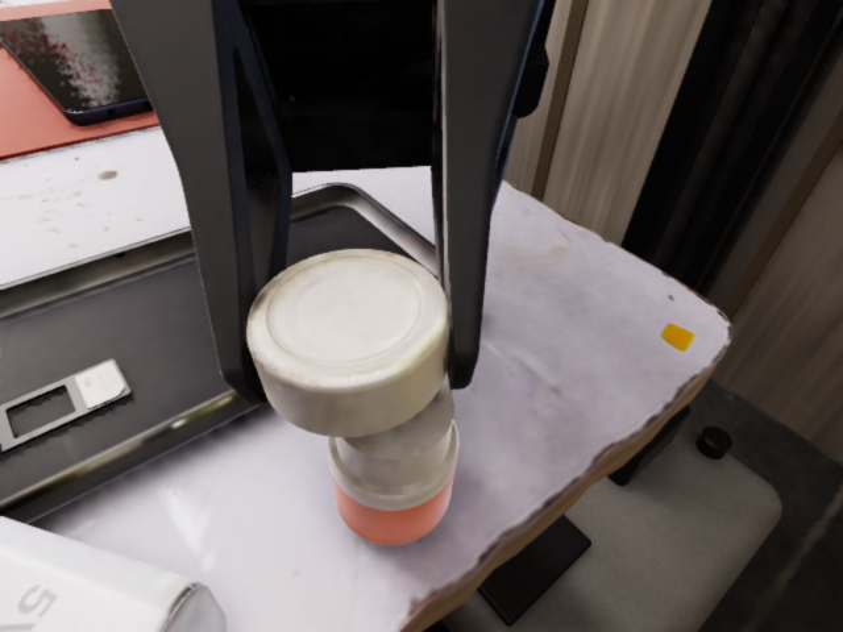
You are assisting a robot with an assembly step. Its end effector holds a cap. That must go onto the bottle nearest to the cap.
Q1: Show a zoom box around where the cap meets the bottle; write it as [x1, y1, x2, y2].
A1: [230, 270, 530, 570]
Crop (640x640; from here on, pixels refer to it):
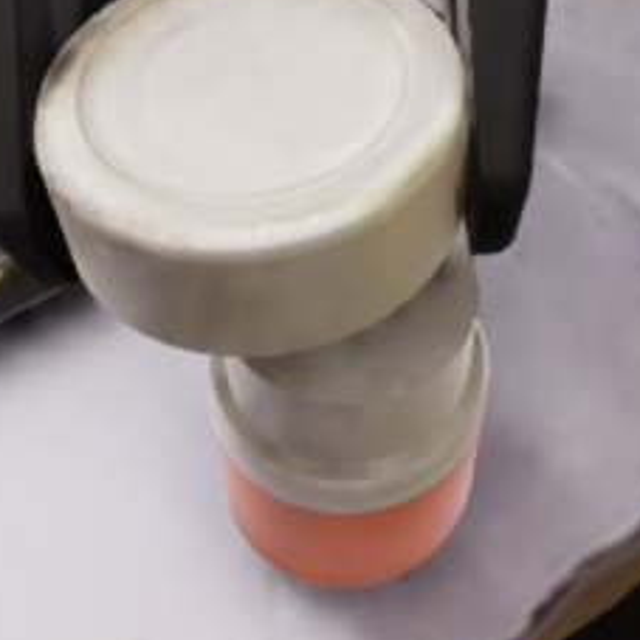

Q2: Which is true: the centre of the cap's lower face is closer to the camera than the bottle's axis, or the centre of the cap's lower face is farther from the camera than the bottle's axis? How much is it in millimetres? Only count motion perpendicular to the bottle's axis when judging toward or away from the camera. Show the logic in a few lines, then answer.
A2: Lower end at [269, 190], bottle at [348, 287]
Gap along the axis ≈ 16.5 mm
Pushed straight on, it lands at [276, 313]
Its miss has a component of 24.3 px closer to the camera
Scale that way ≈ 8.92 px/mm
Offset = 24.3 / 8.92 = 2.7 mm
=> 2.7 mm closer

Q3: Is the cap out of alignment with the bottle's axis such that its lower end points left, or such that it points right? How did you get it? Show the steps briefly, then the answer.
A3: Lower end at [269, 190]
10 mm back along its center line: [257, 98]
If it were straight, that would be at [264, 99]
The difference has a component of 7.7 px left
At about 13.67 px/mm, that's 7.7 / 13.67 = 0.6 mm
Its back end leans asin(0.6 / 10) = 3° that way, so its lower end points right
=> right

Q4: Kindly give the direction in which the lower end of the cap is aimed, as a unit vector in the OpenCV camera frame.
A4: [0.01, 0.74, 0.68]

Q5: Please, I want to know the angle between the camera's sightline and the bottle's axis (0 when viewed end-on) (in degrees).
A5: 37

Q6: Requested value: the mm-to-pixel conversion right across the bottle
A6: 10.9

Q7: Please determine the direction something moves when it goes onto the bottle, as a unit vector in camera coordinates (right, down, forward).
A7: [-0.05, 0.73, 0.68]

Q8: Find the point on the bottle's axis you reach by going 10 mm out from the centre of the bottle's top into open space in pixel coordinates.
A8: [349, 215]
